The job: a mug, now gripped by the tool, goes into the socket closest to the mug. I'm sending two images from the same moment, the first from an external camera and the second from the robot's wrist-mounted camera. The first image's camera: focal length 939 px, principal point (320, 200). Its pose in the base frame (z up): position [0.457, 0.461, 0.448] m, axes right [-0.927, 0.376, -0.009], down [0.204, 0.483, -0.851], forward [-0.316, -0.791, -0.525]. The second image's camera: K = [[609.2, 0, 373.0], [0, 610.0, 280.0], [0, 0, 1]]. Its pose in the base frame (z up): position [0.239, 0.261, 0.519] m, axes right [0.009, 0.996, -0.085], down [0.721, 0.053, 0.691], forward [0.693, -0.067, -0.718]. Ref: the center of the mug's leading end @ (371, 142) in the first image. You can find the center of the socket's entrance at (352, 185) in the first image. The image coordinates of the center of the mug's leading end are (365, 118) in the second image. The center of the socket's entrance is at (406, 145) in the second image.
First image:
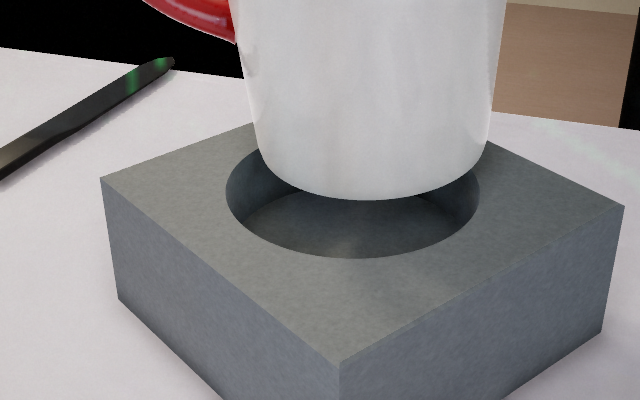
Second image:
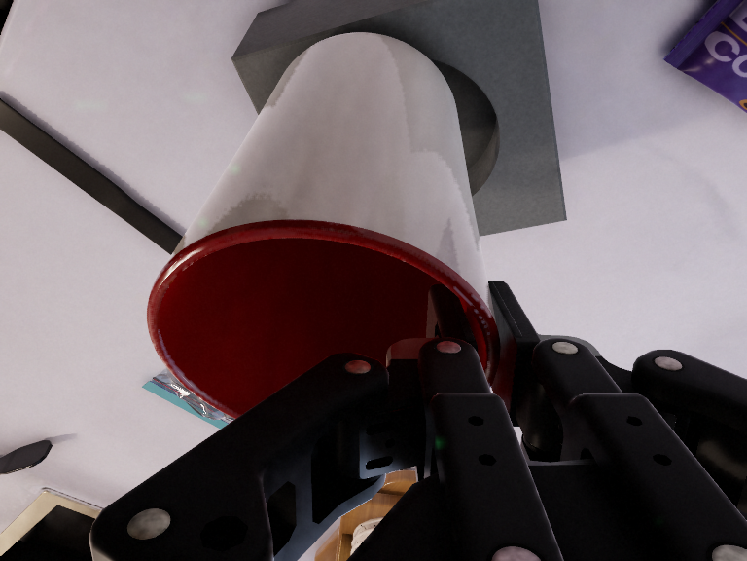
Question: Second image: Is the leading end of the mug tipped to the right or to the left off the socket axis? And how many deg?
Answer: 0 degrees
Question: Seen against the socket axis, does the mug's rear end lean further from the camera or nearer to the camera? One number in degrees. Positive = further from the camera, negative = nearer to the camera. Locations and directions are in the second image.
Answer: +3
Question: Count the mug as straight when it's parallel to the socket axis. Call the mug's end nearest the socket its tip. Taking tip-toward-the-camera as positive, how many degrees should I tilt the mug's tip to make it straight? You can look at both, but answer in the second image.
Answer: -3 degrees
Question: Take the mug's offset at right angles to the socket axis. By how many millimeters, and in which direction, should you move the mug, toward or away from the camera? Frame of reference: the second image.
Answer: 11.2 mm away from the camera
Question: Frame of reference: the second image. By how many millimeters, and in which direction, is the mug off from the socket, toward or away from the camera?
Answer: 11.2 mm toward the camera
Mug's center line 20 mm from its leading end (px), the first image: (369, 80)
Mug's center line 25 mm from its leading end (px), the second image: (358, 158)
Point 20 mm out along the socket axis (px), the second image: (403, 175)
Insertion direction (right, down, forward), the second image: [0.08, -0.69, 0.72]
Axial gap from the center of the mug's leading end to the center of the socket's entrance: 3.6 mm
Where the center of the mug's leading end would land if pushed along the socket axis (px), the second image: (366, 113)
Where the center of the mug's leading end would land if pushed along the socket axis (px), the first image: (371, 152)
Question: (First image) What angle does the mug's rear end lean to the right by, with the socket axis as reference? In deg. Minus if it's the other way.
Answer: -3
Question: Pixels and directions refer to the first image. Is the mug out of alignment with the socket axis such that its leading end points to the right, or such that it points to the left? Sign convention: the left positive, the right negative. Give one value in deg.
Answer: -3
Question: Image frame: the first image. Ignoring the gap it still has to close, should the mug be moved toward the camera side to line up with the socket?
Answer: Yes
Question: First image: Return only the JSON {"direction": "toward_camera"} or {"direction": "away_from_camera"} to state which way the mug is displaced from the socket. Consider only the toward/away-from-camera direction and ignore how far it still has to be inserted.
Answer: {"direction": "away_from_camera"}
